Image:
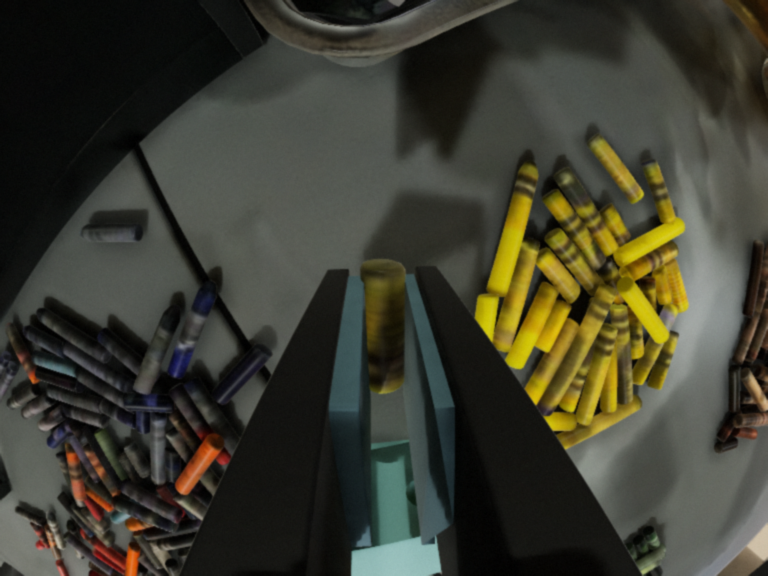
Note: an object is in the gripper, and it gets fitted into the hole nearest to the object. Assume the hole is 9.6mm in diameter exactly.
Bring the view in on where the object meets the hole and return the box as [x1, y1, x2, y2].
[270, 206, 640, 576]
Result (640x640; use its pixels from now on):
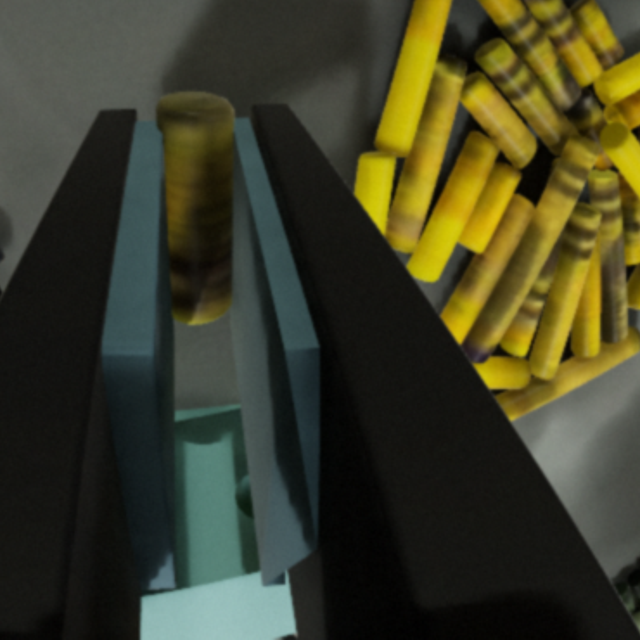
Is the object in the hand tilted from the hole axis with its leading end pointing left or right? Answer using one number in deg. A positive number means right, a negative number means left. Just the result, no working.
-1.9
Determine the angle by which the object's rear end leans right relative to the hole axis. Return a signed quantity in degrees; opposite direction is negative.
1.9
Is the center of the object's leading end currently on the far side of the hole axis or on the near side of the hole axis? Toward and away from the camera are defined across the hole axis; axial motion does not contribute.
far side
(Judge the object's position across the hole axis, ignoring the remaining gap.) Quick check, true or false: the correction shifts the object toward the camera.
True
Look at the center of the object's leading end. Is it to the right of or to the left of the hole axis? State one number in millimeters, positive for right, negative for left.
-8.8
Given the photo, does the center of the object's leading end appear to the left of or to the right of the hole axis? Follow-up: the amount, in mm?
8.8 mm left
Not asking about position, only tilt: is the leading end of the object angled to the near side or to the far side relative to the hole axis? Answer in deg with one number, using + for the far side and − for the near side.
-1.0
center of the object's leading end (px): (199, 311)
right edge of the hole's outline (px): (302, 493)
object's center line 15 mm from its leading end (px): (198, 204)
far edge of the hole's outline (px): (267, 468)
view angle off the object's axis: 52.2°
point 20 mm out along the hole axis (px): (273, 403)
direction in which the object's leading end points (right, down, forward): [0.01, 0.92, 0.38]
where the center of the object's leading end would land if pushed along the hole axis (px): (208, 457)
